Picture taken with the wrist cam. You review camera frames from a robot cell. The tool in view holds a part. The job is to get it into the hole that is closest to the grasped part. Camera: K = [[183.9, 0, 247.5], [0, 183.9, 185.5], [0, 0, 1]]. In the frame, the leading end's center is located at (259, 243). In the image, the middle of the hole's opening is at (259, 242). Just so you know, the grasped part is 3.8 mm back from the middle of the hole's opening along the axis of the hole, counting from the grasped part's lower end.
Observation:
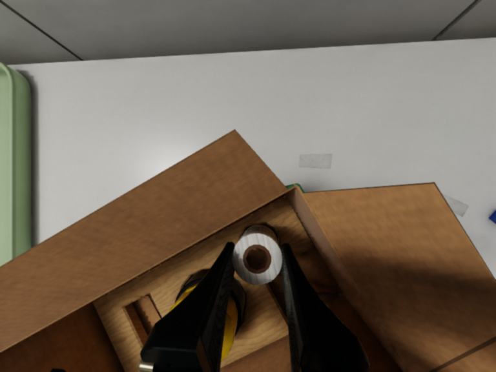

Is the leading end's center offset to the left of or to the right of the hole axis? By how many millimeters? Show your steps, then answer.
Leading end at (259, 243), hole at (259, 242)
Gap along the axis ≈ 3.8 mm
Pushed straight in, it lands at (259, 242)
Its miss has a component of 0.4 px to the left
Scale that way ≈ 1.07 px/mm
Offset = 0.4 / 1.07 = 0.4 mm
Final answer: left, 0.4 mm
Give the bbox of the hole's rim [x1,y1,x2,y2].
[239, 222, 280, 263]
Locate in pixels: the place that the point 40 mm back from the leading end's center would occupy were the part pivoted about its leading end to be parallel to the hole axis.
(257, 260)
